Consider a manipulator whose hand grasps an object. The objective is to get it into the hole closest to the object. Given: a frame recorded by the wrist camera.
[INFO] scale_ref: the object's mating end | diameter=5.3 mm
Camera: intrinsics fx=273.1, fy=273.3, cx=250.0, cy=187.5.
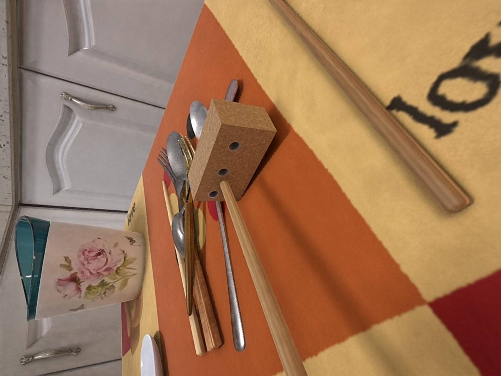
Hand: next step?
Swing the object's rear end 2° to the left and 11° further from the camera, pivoting on its leading end. Move the object 1.6 mm to the right and 3.5 mm nearer to the camera. Then slide it straight in.
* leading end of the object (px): [223, 183]
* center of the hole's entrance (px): [223, 172]
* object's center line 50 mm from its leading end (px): [248, 247]
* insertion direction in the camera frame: [-0.29, -0.75, 0.59]
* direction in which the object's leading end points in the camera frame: [-0.30, -0.61, 0.74]
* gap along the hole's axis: 5.6 mm
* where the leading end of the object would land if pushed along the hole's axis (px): [221, 176]
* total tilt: 12°
